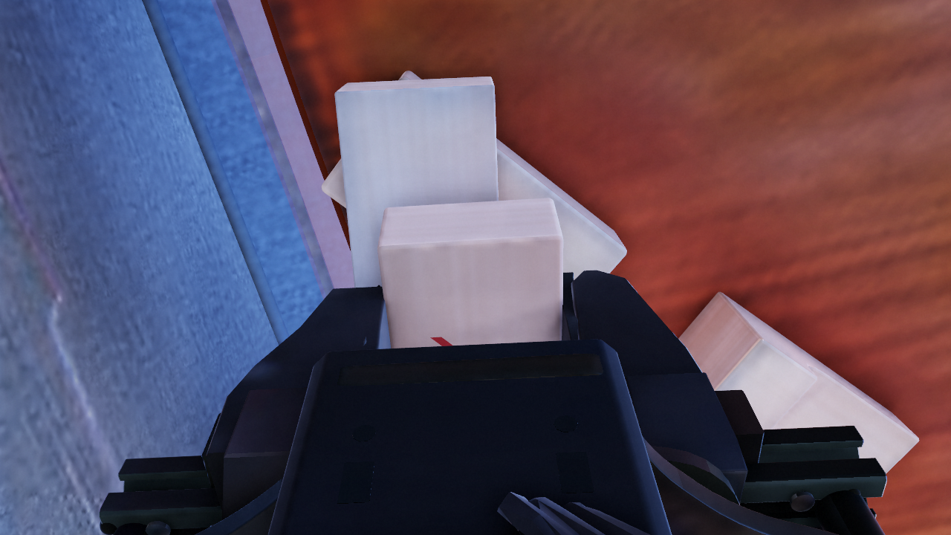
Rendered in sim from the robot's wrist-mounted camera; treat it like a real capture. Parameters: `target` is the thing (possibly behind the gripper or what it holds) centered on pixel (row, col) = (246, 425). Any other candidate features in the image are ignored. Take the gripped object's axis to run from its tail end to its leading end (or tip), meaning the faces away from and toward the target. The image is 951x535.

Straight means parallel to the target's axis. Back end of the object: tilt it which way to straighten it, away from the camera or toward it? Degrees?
Toward the camera, 11°
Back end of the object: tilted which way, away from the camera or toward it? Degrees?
Away from the camera, 11°
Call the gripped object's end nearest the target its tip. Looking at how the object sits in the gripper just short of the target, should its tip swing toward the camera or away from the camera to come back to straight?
Its tip should swing 11° away from the camera.
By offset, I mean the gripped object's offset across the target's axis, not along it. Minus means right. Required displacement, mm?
10.5 mm
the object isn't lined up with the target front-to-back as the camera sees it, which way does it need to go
forward, toward the camera
